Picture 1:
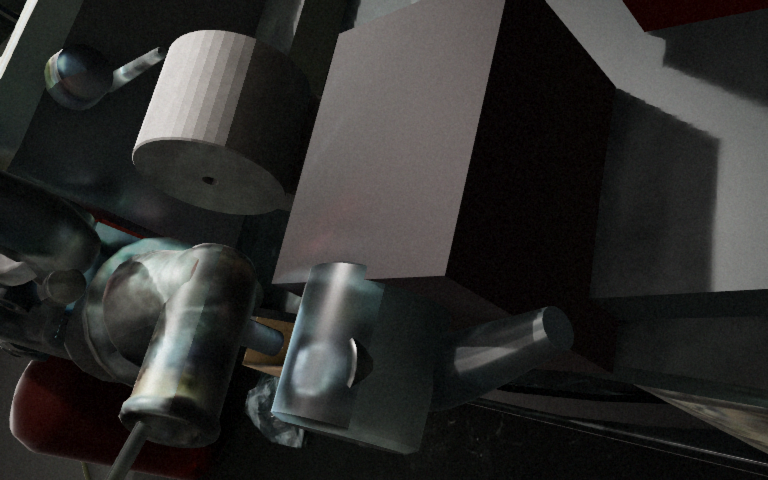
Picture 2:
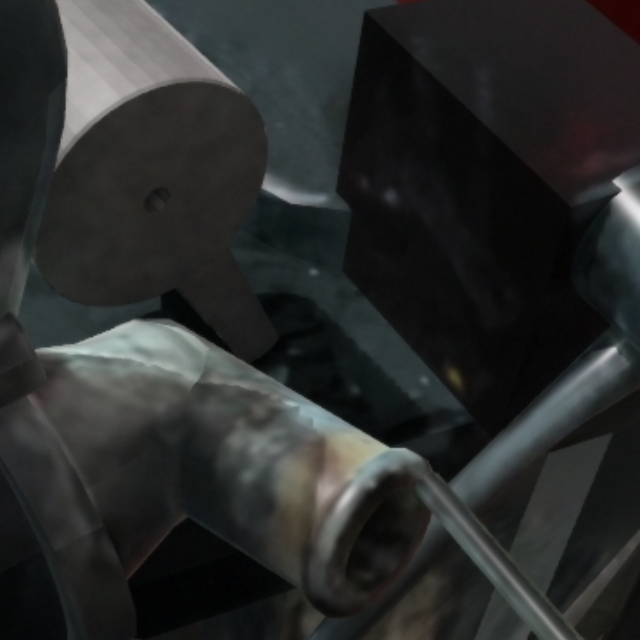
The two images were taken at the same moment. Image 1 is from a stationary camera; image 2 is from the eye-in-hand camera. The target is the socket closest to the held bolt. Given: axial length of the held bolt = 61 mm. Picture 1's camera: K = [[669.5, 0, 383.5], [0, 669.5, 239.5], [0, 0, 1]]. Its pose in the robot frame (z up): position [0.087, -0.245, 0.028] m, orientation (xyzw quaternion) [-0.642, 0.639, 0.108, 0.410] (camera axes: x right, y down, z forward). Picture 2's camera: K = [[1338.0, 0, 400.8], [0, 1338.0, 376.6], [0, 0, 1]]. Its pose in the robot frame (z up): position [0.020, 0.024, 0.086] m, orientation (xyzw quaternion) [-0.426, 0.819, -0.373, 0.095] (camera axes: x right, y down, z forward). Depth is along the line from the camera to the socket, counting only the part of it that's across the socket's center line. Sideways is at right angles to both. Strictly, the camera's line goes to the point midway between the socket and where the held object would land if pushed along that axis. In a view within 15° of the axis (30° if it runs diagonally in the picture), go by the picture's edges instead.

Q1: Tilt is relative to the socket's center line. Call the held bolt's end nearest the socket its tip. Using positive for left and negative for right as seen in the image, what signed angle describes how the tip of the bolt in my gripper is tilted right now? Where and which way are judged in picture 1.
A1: -14°
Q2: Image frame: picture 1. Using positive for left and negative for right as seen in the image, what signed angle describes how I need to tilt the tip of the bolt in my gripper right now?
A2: 14°
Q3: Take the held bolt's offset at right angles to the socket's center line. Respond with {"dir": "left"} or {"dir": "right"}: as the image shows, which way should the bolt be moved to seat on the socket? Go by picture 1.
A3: {"dir": "left"}
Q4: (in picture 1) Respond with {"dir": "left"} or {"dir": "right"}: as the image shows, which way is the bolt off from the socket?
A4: {"dir": "right"}
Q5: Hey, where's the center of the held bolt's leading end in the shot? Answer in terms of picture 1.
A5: (145, 423)
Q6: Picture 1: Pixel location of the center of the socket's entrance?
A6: (210, 180)
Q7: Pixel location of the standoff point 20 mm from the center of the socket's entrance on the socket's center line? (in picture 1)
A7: (192, 241)
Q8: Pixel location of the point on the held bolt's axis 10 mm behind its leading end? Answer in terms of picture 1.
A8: (124, 460)
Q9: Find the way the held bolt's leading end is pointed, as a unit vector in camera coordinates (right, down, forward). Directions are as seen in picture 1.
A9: [0.39, -0.84, 0.38]
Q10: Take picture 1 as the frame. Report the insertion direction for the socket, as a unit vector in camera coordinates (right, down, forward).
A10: [0.16, -0.91, 0.39]
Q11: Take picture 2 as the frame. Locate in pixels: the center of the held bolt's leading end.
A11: (426, 482)
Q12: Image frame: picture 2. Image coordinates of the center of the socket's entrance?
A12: (157, 199)
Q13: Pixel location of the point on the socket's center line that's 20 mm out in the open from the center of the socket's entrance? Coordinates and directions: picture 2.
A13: (222, 268)
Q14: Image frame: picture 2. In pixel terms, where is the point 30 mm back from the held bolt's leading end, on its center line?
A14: (544, 619)
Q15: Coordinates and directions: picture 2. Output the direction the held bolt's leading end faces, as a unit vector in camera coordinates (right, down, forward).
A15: [-0.50, -0.54, 0.67]
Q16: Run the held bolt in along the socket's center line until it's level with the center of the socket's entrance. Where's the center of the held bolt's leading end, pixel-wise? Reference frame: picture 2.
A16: (162, 204)
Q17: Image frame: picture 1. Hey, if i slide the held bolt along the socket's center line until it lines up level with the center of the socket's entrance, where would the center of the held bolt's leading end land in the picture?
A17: (216, 182)
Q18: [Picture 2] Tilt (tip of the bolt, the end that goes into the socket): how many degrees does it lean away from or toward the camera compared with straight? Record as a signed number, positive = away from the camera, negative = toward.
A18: 14°
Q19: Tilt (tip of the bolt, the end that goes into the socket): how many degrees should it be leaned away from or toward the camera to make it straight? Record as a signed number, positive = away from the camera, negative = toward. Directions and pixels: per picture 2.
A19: -14°
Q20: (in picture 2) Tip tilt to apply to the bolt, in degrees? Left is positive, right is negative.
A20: +2°
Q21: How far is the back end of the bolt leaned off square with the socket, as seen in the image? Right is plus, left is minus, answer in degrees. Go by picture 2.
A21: -2°
